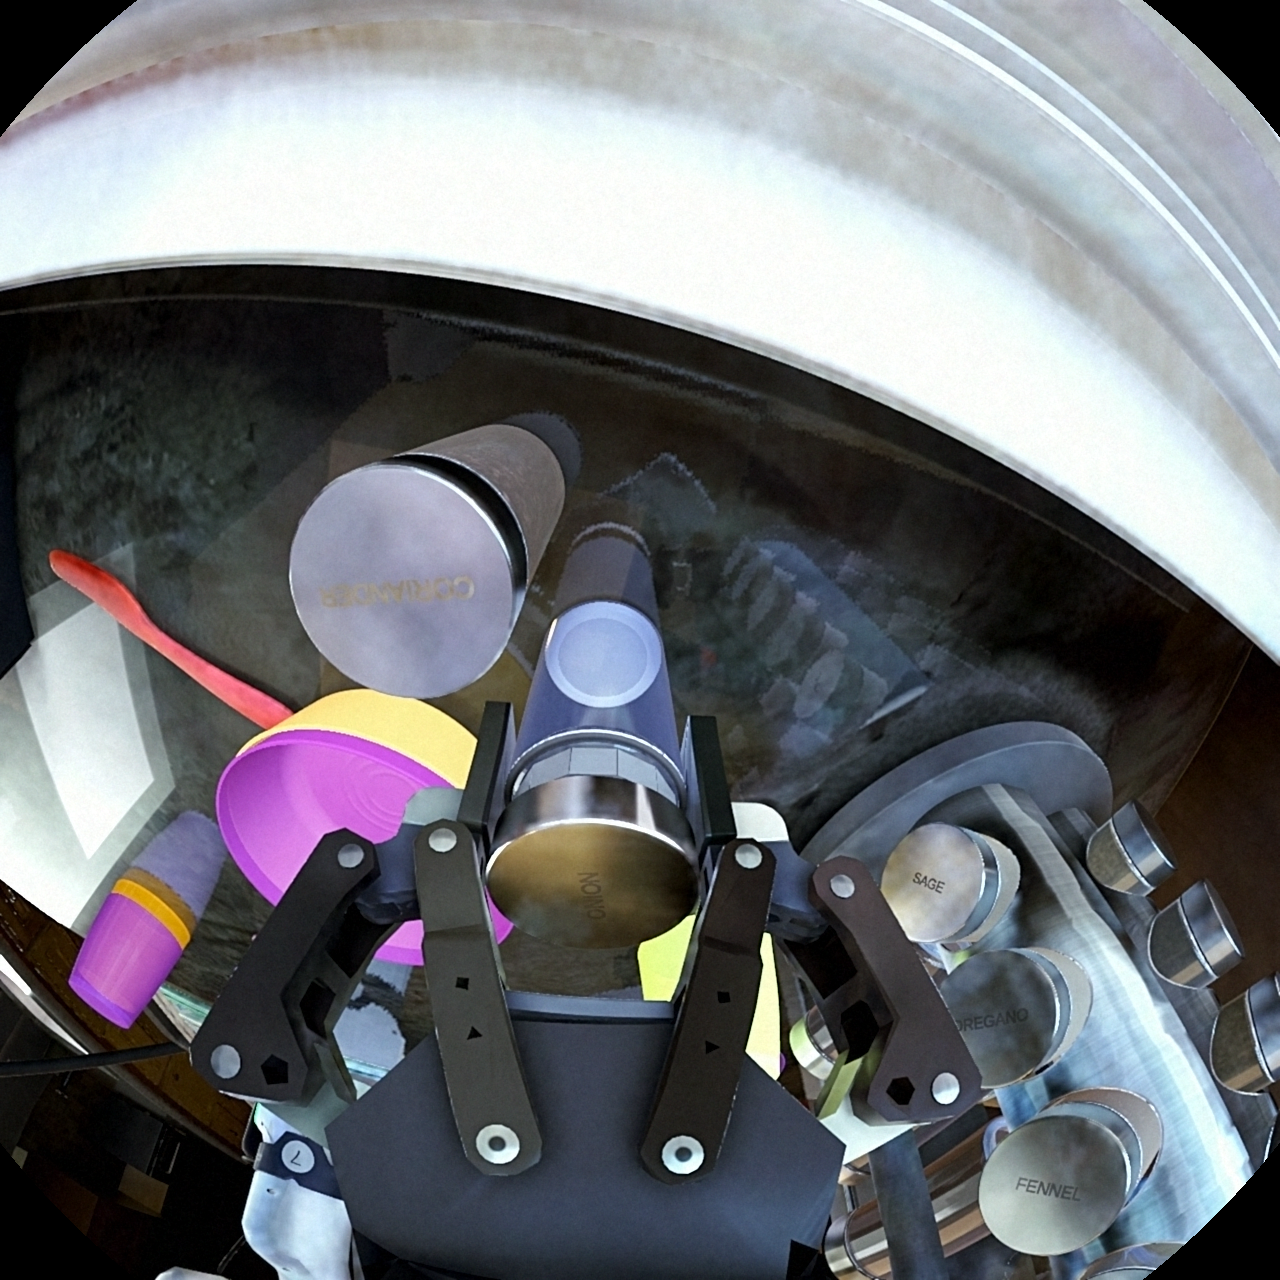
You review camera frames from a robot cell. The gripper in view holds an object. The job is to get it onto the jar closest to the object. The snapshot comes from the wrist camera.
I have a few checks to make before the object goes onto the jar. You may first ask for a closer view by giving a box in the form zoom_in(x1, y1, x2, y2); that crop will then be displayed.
zoom_in(450, 670, 730, 950)
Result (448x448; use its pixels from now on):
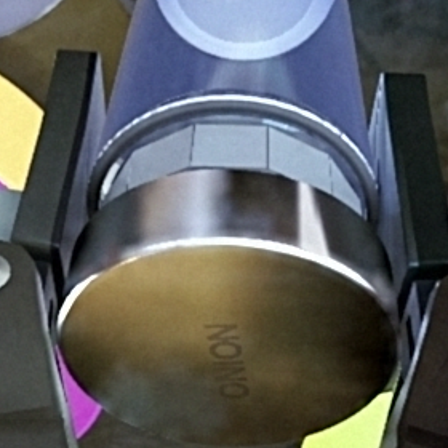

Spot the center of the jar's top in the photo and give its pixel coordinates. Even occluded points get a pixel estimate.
(230, 267)

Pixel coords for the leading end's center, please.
(230, 288)

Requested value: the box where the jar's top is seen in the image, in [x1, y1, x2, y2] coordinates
[96, 166, 364, 349]

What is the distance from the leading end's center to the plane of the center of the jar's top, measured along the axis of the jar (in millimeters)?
3.9 mm

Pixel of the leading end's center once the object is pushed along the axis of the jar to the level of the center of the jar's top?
(231, 267)

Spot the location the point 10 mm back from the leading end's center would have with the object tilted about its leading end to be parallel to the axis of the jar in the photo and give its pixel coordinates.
(228, 344)
